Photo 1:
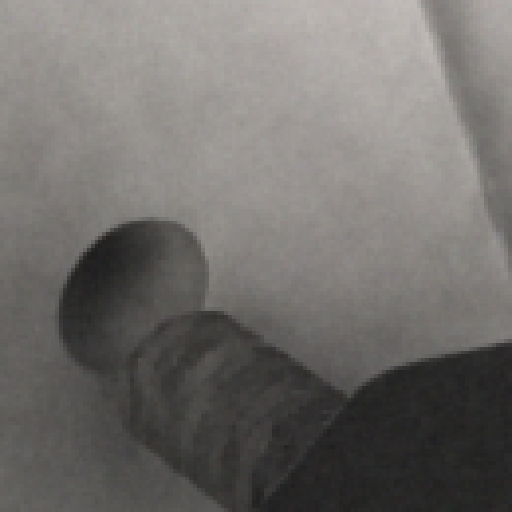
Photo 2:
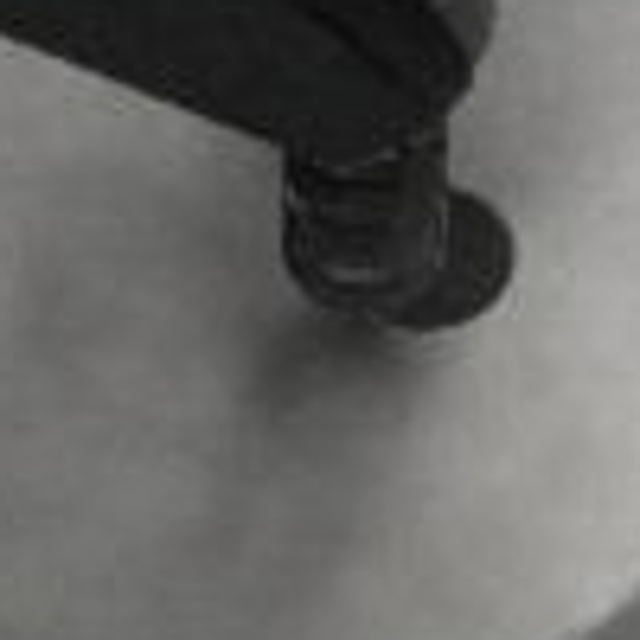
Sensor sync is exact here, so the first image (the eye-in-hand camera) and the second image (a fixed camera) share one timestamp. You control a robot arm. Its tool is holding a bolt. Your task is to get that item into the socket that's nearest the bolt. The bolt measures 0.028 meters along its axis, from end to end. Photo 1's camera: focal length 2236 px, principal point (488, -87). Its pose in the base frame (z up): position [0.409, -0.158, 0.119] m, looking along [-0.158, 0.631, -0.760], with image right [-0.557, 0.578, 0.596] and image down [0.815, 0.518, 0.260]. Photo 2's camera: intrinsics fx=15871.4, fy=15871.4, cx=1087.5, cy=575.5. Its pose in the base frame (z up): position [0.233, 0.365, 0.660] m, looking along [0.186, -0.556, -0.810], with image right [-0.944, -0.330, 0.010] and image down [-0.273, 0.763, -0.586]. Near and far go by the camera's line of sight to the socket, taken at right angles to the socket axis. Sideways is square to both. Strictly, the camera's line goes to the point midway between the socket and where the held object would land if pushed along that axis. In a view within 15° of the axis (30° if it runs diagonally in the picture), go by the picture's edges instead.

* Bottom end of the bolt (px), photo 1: (182, 376)
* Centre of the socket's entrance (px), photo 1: (136, 298)
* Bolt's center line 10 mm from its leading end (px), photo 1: (286, 452)
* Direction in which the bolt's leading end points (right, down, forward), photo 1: [-0.63, -0.23, 0.74]
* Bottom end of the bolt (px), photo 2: (363, 251)
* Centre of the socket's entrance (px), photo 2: (424, 256)
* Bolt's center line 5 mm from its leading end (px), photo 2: (364, 194)
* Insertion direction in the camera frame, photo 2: [-0.01, 0.59, 0.81]
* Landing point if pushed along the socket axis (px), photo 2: (365, 291)
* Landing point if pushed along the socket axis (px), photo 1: (153, 351)
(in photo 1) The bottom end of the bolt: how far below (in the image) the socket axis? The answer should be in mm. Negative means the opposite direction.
1.6
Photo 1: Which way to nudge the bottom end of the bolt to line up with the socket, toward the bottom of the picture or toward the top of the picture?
Up
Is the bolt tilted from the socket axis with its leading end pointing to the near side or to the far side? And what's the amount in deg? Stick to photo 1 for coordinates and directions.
Near side, 0.8°
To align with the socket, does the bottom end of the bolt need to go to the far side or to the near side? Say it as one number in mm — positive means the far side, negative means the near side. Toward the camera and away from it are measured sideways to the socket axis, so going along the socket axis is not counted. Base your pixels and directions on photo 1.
-3.3
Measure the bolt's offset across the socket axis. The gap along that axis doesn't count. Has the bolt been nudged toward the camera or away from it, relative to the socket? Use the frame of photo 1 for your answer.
Away from it
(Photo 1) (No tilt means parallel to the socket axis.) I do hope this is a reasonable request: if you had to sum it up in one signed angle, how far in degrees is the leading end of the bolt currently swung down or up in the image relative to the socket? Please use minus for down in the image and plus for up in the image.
-2.6°
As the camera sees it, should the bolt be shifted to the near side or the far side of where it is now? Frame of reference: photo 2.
the far side
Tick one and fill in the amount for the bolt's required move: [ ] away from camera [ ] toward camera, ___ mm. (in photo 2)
Away from camera, 2.1 mm
